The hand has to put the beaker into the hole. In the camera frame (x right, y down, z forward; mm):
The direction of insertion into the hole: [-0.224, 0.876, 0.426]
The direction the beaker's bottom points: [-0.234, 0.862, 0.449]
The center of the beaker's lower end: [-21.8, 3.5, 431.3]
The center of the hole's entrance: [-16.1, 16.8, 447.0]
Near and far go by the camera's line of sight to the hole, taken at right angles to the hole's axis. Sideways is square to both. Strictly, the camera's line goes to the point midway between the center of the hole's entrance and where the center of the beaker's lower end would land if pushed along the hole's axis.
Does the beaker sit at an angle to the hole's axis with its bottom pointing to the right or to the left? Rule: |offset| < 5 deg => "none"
none

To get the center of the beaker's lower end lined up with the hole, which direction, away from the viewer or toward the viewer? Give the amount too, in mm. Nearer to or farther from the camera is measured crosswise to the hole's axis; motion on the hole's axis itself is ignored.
Away, 9.0 mm

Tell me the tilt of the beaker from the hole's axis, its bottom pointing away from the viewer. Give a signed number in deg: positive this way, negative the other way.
1

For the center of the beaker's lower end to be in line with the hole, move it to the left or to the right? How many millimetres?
Right, 9.2 mm
